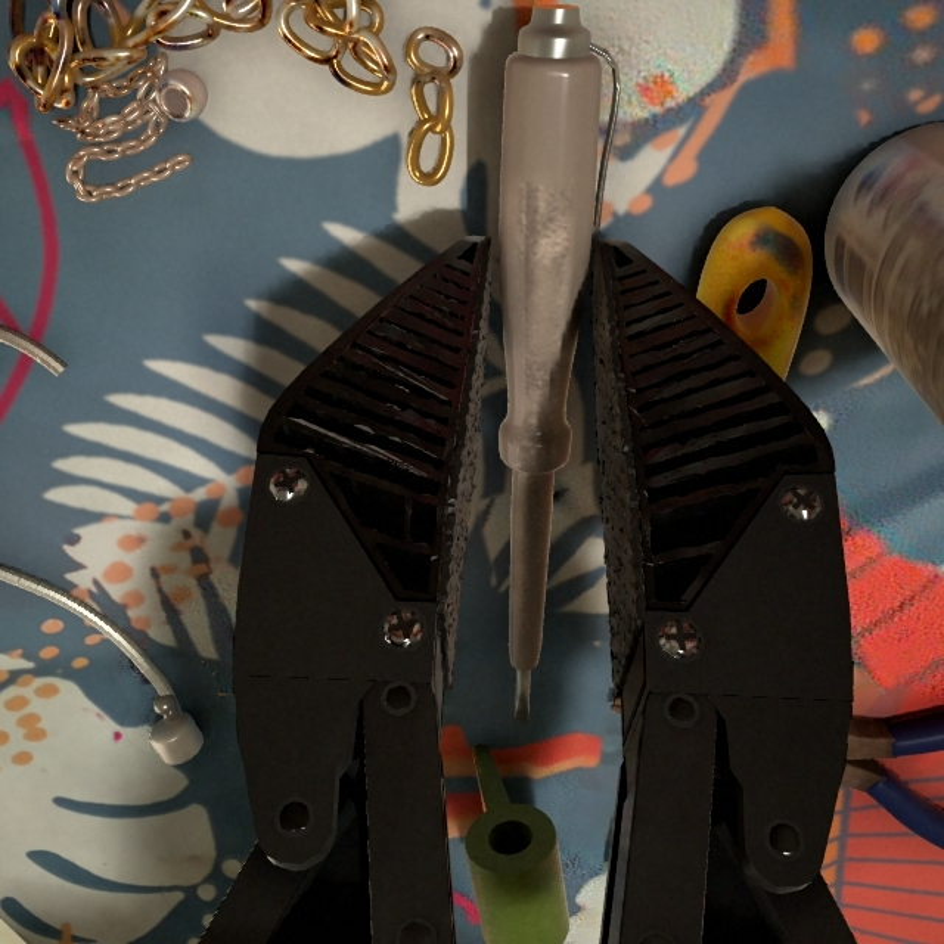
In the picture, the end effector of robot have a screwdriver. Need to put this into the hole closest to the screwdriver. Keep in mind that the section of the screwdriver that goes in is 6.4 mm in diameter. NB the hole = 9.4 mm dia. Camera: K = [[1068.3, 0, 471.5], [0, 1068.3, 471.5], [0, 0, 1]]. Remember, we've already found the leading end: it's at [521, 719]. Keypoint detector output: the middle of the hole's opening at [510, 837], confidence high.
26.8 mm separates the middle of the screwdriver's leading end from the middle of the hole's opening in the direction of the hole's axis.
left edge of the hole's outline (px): [488, 841]
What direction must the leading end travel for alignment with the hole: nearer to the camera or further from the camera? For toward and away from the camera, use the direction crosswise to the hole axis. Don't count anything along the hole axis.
nearer
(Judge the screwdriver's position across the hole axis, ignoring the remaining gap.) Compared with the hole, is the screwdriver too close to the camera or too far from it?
Too far
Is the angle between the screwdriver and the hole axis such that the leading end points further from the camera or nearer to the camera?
further
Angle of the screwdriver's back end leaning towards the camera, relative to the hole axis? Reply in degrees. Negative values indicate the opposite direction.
3
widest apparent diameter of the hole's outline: 45 px
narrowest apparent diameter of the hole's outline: 34 px
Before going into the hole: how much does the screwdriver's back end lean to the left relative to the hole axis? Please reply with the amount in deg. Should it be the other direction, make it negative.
-9
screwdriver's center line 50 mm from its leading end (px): [531, 509]
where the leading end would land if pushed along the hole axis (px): [536, 817]
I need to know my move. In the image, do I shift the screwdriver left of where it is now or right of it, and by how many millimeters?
Left of it, 6.3 mm
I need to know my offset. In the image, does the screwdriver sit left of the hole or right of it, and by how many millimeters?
Right of it, 6.3 mm
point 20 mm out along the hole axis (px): [497, 765]
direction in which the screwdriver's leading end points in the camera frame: [-0.01, 0.87, 0.49]
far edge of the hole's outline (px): [507, 820]
